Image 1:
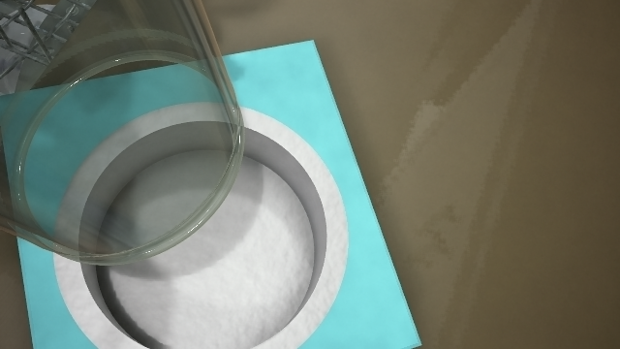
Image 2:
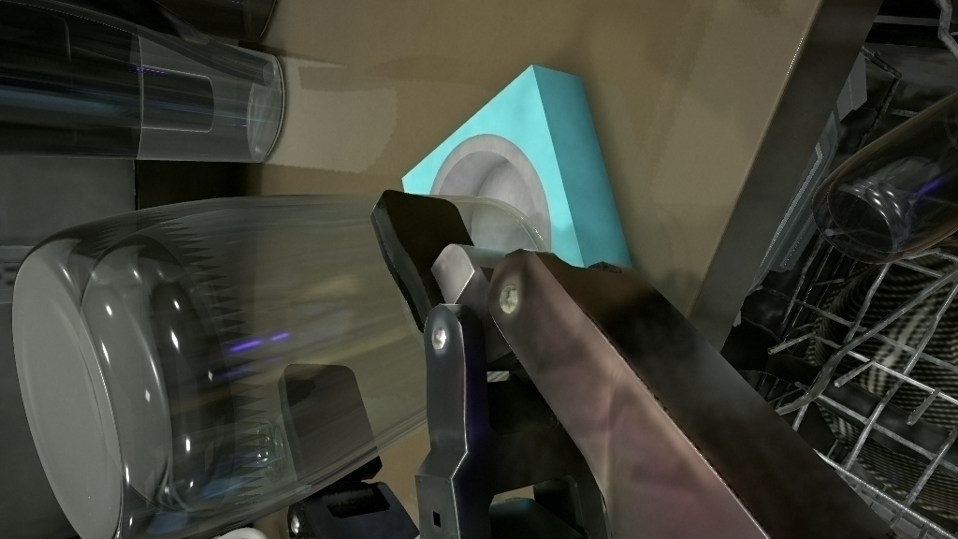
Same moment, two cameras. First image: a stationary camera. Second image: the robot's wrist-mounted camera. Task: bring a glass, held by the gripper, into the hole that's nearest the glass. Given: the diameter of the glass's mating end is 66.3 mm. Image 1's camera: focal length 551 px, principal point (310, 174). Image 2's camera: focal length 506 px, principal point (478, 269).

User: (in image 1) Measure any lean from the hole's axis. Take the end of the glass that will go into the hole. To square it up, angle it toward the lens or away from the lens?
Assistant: Away from the lens
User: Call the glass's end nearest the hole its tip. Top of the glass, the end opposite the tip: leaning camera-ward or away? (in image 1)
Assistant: Away
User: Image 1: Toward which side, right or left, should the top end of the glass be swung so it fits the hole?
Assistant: right
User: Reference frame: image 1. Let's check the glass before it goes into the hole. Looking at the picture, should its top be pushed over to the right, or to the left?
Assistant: Right
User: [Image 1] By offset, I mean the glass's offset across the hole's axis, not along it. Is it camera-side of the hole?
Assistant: No.
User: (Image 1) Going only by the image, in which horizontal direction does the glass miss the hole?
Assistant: Leftward
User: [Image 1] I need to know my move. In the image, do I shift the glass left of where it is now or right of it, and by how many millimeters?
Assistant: Right of it, 15 mm
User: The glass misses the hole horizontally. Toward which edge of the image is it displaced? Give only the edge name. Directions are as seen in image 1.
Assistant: left
